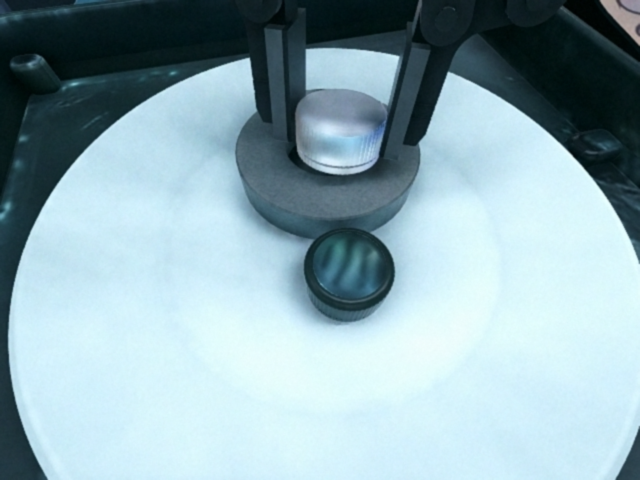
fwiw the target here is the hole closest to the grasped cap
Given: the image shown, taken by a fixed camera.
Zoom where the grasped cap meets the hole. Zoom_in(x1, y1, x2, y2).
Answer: zoom_in(220, 50, 440, 270)
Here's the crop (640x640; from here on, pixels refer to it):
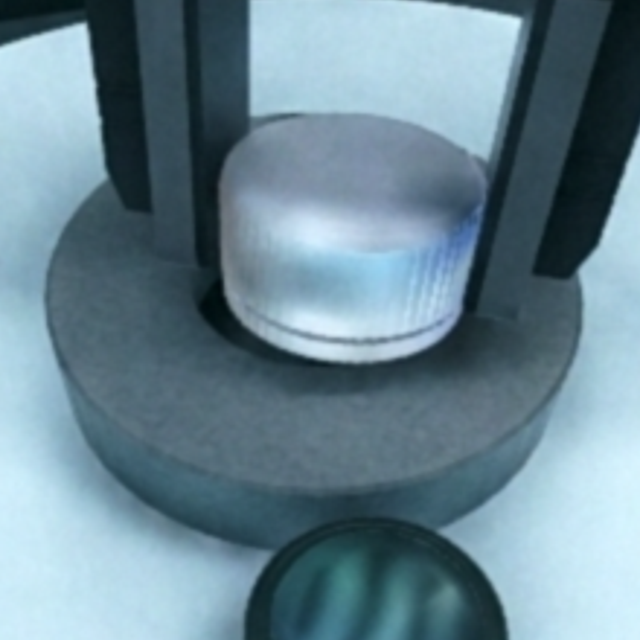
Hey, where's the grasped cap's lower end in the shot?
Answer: (343, 289)
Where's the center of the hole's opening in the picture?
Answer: (314, 272)
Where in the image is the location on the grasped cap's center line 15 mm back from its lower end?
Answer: (354, 183)
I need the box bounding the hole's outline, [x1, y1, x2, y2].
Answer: [188, 190, 439, 366]
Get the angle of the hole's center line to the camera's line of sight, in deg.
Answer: 48°
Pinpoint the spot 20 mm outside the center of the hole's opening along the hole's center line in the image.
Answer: (319, 146)
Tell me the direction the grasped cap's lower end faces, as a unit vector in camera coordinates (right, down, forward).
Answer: [-0.05, 0.65, 0.76]
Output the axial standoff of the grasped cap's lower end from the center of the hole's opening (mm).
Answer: 3.0 mm
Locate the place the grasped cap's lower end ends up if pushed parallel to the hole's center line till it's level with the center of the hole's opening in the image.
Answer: (341, 306)
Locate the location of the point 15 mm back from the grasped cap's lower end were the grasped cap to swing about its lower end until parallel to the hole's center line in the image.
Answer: (350, 195)
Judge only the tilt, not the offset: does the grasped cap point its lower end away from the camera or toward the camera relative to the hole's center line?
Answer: toward
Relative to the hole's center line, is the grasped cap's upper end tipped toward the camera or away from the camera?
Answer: away
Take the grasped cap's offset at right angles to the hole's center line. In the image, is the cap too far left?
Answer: No
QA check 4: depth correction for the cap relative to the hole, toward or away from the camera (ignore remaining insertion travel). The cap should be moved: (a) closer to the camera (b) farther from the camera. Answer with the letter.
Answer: b
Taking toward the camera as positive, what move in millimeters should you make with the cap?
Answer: -6.4 mm
